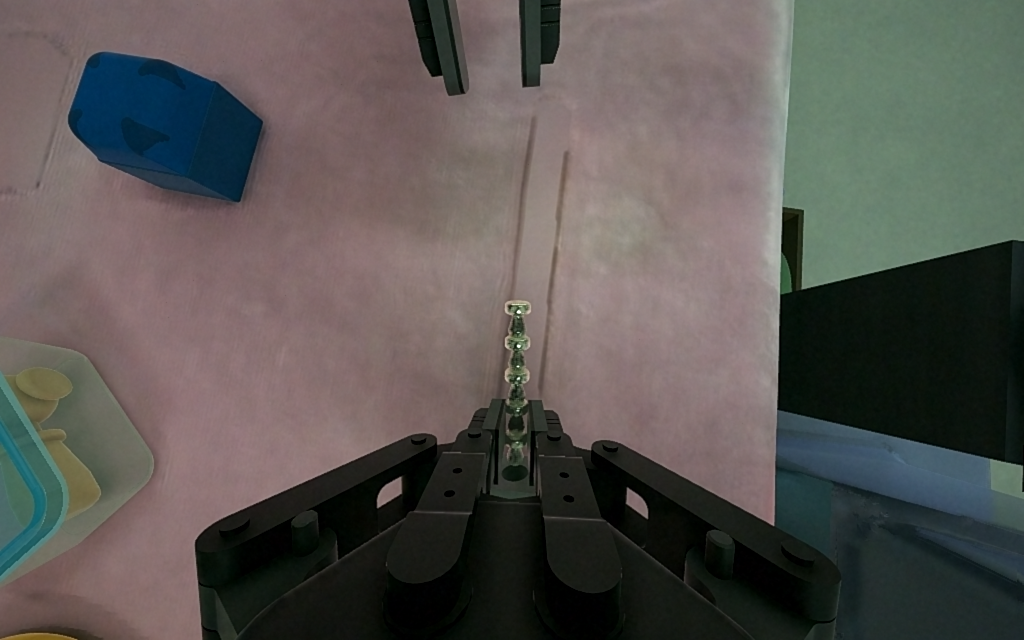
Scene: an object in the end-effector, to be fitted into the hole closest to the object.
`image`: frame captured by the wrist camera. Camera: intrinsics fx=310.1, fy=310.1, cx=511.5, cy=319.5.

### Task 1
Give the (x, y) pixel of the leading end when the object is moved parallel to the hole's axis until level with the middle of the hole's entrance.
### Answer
(515, 466)
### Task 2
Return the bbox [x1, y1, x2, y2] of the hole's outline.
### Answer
[501, 464, 528, 481]
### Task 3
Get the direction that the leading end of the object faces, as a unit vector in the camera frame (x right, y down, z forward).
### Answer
[-0.01, 0.98, 0.21]
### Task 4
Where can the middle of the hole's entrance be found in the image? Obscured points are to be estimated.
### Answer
(514, 472)
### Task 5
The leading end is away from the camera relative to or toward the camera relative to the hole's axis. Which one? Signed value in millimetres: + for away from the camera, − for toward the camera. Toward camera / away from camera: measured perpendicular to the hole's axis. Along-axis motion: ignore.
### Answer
5.0
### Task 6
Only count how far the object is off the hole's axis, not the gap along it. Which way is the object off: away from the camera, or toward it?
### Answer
away
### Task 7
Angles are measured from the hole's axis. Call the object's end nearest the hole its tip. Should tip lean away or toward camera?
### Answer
toward
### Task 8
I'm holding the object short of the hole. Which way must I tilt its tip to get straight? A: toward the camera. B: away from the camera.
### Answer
A
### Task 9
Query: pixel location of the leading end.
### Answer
(515, 462)
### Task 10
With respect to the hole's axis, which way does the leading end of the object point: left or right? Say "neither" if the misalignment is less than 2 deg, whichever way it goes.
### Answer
Left
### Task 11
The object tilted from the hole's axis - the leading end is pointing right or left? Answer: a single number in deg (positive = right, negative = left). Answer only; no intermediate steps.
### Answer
-4.8
